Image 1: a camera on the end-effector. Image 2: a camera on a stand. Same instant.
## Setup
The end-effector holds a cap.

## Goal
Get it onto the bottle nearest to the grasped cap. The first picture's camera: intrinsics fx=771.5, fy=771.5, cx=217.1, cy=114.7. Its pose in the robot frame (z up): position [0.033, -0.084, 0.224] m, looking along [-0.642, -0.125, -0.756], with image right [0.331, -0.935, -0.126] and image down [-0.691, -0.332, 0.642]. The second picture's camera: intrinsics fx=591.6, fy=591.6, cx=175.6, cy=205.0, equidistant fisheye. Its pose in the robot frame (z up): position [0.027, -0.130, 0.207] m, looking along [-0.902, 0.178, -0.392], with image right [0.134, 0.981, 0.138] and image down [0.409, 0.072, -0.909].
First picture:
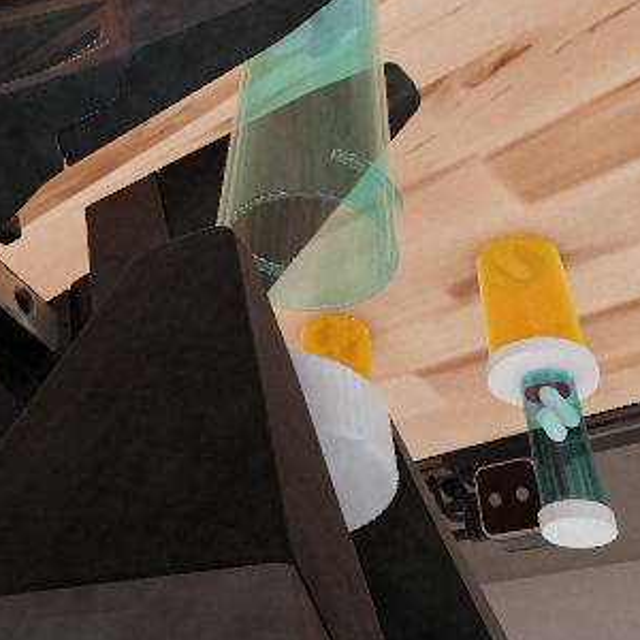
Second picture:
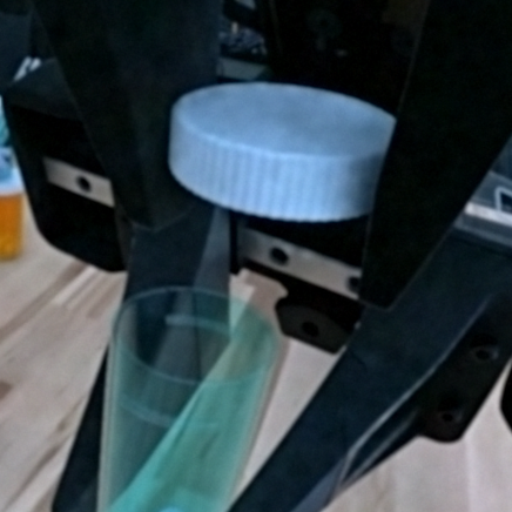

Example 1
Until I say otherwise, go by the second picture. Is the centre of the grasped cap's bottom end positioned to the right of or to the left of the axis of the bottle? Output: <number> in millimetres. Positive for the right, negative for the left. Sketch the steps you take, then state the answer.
Leading end at (284, 168), bottle at (196, 329)
Gap along the axis ≈ 24.8 mm
Pushed straight on, it lands at (243, 343)
Its miss has a component of 49.5 px to the right
Scale that way ≈ 7.48 px/mm
Offset = 49.5 / 7.48 = 6.6 mm
So: 6.6

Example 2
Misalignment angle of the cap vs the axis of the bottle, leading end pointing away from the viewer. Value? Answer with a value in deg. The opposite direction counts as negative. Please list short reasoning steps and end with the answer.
Leading end at (284, 168)
10 mm back along its center line: (293, 83)
If it were straight, that would be at (301, 83)
The difference has a component of 1.2 px toward the viewer
At about 1.54 px/mm, that's 1.2 / 1.54 = 0.8 mm
Its rear end leans asin(0.8 / 10) = 5° that way, so its leading end points away from the viewer
So: 5

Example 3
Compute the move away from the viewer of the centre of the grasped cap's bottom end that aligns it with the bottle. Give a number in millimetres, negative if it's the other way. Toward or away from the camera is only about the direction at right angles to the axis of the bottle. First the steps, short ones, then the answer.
The second picture: leading end at (284, 168), bottle at (196, 329)
The first picture: leading end at (248, 422), bottle at (304, 257)
Let g be the gap along the axis, d the offset away from the second picture's camera, and s the offset to the right in the second picture
s ≈ 6.6 mm
In the second picture it looks 19.7 mm out along the axis: 0.82 g + 0.57 d - 0.03 s = 19.7
In the first picture it looks -4.5 mm across the axis (right is positive): -0.65 d - 0.76 s = -4.5
Solving: g = 24.8 mm, d = -0.8 mm
So: 0.8

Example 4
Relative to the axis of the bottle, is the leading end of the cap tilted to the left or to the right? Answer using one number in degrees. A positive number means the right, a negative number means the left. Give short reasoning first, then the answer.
Leading end at (284, 168)
10 mm back along its center line: (293, 83)
If it were straight, that would be at (301, 83)
The difference has a component of 7.9 px to the left
At about 9.11 px/mm, that's 7.9 / 9.11 = 0.9 mm
Its rear end leans asin(0.9 / 10) = 5° that way, so its leading end points to the right
So: 5
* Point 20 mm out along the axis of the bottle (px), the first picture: (297, 408)
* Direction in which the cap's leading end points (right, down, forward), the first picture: [0.01, -0.64, 0.77]
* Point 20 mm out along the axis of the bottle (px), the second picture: (221, 192)
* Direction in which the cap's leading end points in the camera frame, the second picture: [-0.04, 0.89, 0.45]
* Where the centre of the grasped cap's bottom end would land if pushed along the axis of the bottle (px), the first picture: (268, 228)
